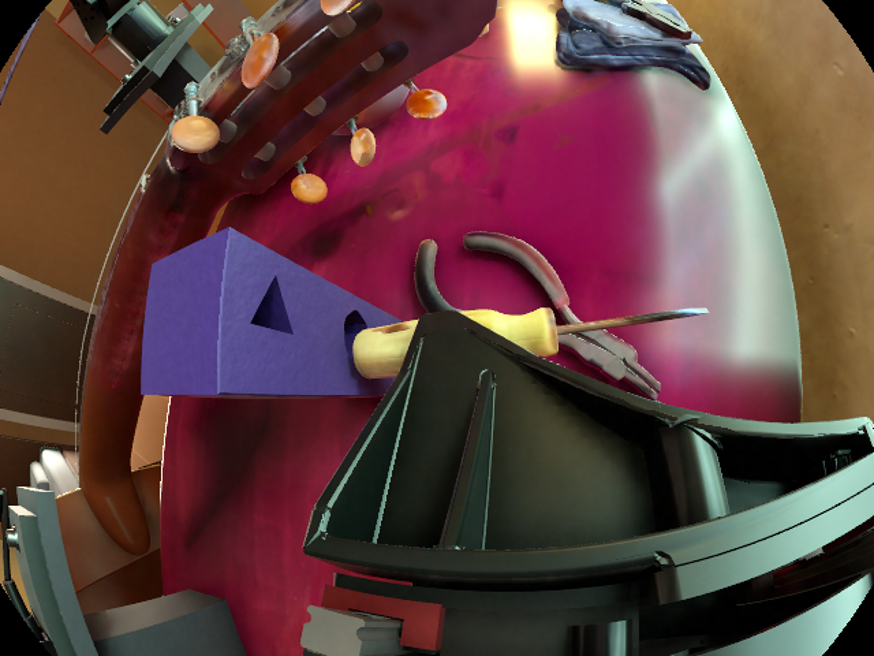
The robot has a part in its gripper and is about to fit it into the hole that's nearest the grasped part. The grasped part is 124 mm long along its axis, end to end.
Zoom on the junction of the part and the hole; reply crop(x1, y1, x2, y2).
crop(270, 210, 570, 510)
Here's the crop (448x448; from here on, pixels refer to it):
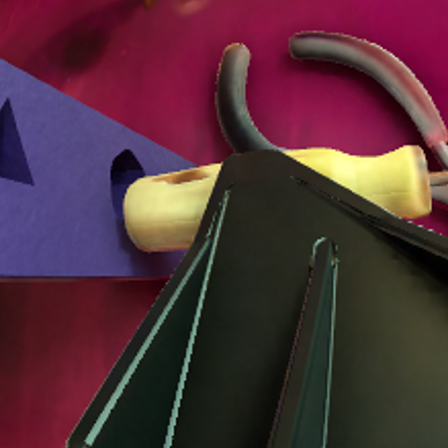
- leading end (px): (138, 215)
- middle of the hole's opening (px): (130, 190)
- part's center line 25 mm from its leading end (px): (238, 204)
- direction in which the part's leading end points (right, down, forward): [-0.97, 0.13, 0.23]
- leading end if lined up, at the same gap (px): (142, 188)
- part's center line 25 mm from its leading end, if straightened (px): (238, 204)
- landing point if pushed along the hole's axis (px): (125, 217)

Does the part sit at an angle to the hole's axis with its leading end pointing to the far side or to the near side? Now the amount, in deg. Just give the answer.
1 deg to the near side

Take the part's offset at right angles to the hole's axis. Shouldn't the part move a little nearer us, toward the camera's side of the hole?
No

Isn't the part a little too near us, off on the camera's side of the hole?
Yes

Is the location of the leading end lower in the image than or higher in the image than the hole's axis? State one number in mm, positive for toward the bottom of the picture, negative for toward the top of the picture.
+6.4

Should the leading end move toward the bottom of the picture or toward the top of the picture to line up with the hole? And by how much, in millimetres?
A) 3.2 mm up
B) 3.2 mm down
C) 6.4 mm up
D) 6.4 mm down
C
